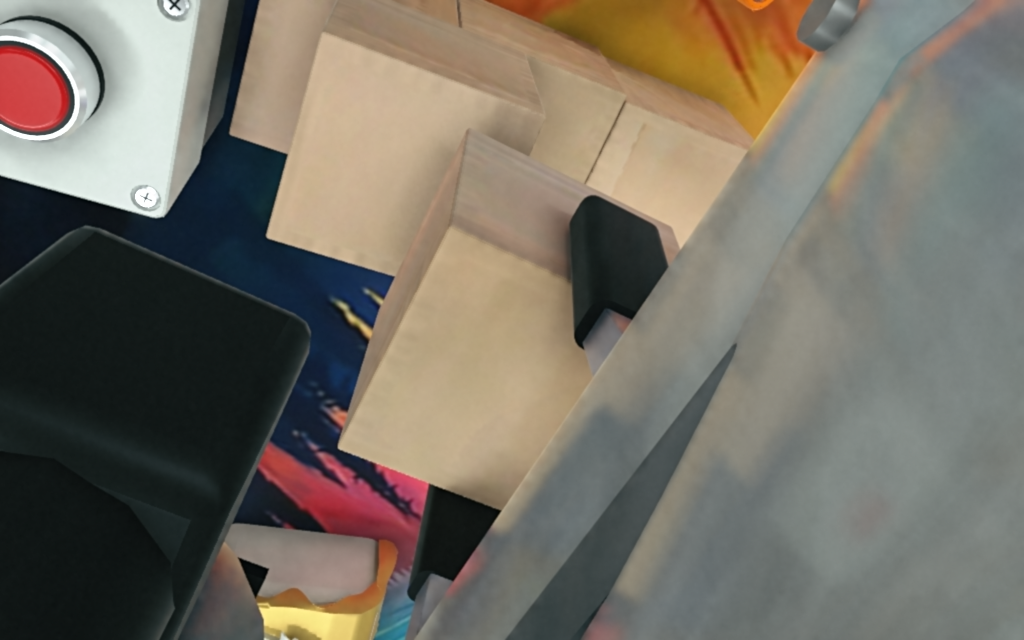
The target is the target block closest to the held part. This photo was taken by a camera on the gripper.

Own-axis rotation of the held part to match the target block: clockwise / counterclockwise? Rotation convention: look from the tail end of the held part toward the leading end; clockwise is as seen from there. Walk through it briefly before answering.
Across its leading end, its midline runs from (420, 224) to (615, 313)
Matched to the target block, that would run from (417, 232) to (619, 306)
So it's rolled about 5° clockwise
Final answer: counterclockwise
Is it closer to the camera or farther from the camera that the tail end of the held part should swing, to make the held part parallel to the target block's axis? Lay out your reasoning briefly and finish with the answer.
Leading end at (520, 270)
50 mm back along its center line: (520, 378)
If it were straight, that would be at (541, 386)
The difference has a component of 12.0 px closer to the camera
At about 3.67 px/mm, that's 12.0 / 3.67 = 3.3 mm
Its tail end leans asin(3.3 / 50) = 4° that way, so its leading end points farther from the camera
Final answer: farther
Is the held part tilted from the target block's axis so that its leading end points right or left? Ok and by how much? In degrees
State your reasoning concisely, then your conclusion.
Leading end at (520, 270)
50 mm back along its center line: (520, 378)
If it were straight, that would be at (541, 386)
The difference has a component of 18.0 px left
At about 4.66 px/mm, that's 18.0 / 4.66 = 3.9 mm
Its tail end leans asin(3.9 / 50) = 4° that way, so its leading end points right
Final answer: 4° right
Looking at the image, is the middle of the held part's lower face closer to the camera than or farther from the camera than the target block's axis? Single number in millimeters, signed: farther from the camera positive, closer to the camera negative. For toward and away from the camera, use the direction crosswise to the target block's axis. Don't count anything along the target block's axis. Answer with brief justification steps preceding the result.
Leading end at (520, 270), target block at (542, 155)
Gap along the axis ≈ 71.7 mm
Pushed straight on, it lands at (502, 165)
Its miss has a component of 0.6 px farther from the camera
Scale that way ≈ 2.75 px/mm
Offset = 0.6 / 2.75 = 0.2 mm
Final answer: 0.2
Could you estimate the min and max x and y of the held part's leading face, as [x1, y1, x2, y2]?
[378, 125, 673, 390]
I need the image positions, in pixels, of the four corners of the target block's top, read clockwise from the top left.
(525, 53), (629, 94), (556, 243), (461, 212)
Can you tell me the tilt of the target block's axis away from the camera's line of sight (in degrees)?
23
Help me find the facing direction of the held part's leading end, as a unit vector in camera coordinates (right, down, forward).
[0.01, -0.51, 0.86]
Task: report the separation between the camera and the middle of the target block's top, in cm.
27.9 cm
